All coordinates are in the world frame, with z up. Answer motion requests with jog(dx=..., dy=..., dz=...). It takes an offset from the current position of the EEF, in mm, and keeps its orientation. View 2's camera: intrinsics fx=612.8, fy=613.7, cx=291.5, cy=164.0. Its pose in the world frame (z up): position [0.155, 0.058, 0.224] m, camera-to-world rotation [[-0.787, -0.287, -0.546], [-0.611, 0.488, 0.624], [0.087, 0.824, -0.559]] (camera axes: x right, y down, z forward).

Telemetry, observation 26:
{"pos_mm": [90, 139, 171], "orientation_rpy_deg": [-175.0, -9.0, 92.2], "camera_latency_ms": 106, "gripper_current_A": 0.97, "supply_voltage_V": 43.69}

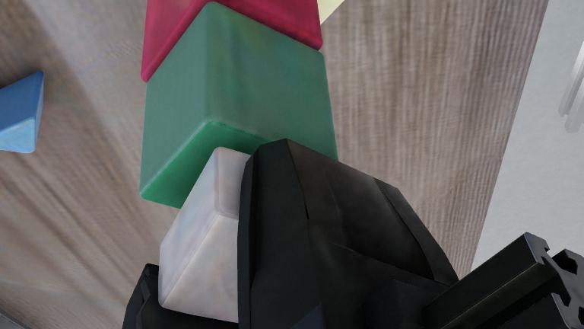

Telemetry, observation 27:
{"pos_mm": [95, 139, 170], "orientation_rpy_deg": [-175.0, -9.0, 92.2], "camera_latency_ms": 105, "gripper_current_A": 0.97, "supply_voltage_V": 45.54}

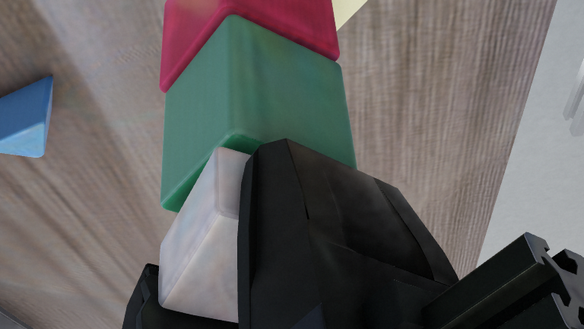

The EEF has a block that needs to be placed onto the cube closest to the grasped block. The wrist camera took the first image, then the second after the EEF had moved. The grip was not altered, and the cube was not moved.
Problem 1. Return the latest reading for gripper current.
0.97 A

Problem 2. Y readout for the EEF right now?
139
